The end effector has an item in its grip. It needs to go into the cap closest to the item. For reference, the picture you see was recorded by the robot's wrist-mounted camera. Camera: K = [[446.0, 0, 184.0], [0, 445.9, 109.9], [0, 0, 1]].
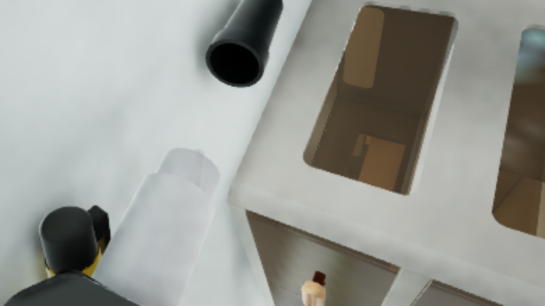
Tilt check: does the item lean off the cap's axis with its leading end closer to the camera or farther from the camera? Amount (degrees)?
0°

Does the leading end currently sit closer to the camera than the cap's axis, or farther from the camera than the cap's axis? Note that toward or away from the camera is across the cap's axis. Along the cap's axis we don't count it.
Closer

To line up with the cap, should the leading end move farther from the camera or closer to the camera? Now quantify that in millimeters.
4.4 mm farther

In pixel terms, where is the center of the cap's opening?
(234,64)

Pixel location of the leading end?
(200,150)

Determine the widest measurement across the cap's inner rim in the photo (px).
51

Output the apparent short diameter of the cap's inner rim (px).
38

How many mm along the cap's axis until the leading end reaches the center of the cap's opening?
34.2 mm

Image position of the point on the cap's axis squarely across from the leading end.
(188,158)

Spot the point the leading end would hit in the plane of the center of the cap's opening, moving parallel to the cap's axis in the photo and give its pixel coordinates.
(244,55)

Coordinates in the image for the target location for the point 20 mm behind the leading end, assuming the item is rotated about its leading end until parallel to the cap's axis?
(163,229)
